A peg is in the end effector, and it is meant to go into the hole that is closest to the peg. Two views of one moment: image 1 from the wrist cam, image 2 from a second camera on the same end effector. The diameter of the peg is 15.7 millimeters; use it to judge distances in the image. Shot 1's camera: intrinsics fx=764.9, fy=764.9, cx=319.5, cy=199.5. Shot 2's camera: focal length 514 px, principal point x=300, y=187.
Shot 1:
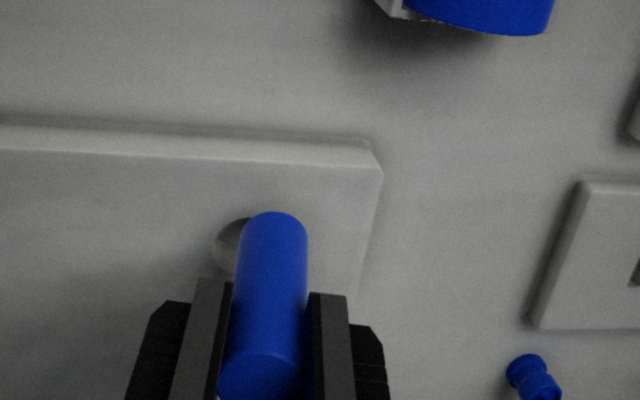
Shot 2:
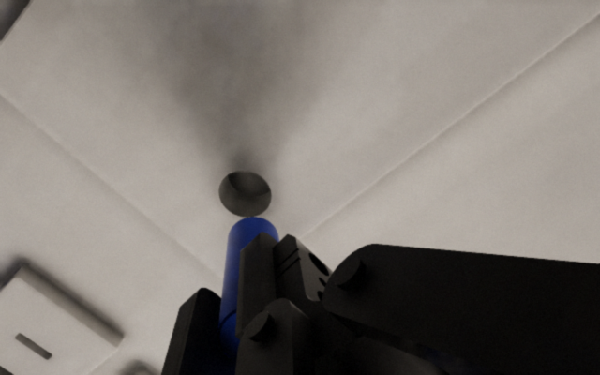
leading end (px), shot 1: x=274, y=240
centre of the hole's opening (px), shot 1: x=247, y=247
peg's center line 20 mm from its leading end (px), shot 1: x=269, y=290
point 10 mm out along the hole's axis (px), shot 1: x=253, y=270
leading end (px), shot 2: x=253, y=239
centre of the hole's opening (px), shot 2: x=244, y=194
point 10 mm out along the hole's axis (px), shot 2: x=239, y=210
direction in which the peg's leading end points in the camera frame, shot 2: [-0.09, -0.34, 0.94]
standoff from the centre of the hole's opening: 11 mm
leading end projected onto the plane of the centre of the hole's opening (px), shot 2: x=259, y=219
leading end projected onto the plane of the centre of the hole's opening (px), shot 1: x=266, y=214

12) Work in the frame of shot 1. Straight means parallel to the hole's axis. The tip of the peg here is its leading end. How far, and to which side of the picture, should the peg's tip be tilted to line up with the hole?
12° to the left

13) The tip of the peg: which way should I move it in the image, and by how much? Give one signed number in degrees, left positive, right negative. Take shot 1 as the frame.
12°

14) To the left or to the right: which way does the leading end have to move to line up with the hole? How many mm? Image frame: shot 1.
left, 7 mm

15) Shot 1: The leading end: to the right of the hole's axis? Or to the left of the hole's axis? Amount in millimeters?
right, 7 mm

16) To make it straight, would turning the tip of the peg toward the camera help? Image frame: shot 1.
Yes

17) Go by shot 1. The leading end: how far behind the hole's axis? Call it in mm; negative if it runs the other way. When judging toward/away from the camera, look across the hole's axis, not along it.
-8

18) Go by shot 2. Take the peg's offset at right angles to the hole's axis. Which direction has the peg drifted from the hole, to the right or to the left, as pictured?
It has drifted to the right.

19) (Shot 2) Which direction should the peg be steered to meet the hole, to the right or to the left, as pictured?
It should be steered to the left.
